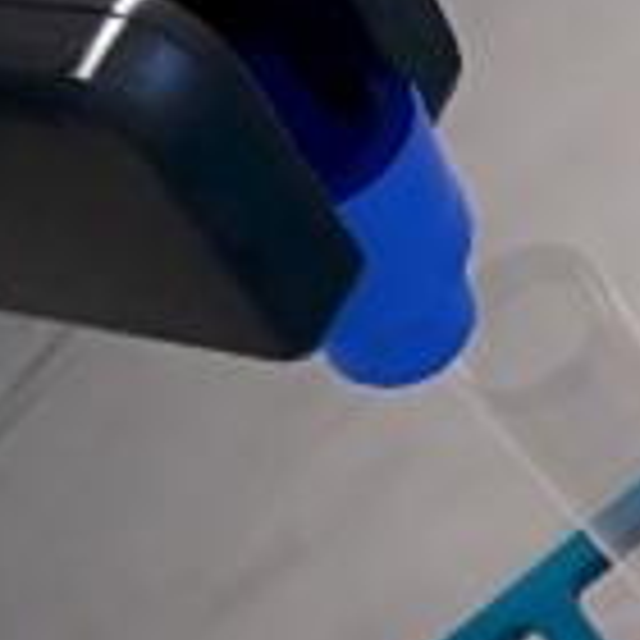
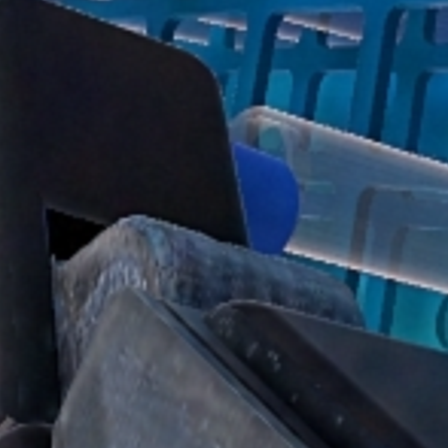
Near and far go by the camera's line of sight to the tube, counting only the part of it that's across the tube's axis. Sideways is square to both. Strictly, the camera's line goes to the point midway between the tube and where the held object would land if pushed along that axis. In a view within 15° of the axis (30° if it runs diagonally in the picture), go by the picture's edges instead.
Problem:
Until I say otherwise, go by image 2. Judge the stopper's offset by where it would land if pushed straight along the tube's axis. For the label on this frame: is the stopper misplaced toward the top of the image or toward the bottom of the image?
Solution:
Bottom

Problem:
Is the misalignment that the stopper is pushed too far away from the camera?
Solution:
No

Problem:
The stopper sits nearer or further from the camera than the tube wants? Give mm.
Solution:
Nearer, 6.4 mm.

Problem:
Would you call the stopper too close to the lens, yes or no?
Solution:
Yes

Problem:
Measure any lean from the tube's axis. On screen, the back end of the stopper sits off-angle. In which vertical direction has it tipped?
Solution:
Up

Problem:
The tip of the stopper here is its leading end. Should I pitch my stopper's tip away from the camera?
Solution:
Yes.

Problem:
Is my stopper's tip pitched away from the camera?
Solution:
No.
